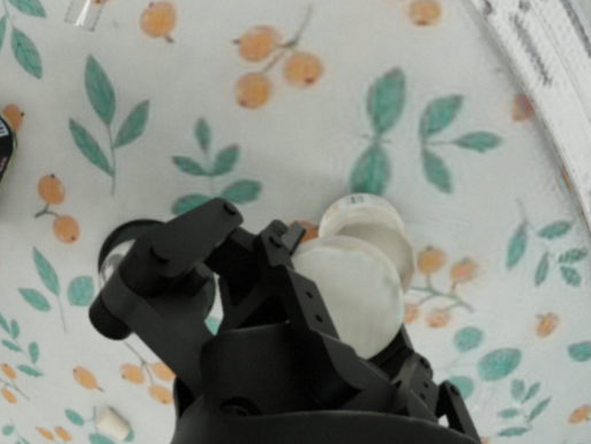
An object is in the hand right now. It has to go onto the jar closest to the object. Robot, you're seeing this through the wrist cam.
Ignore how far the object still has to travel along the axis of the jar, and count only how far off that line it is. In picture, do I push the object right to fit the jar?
Yes
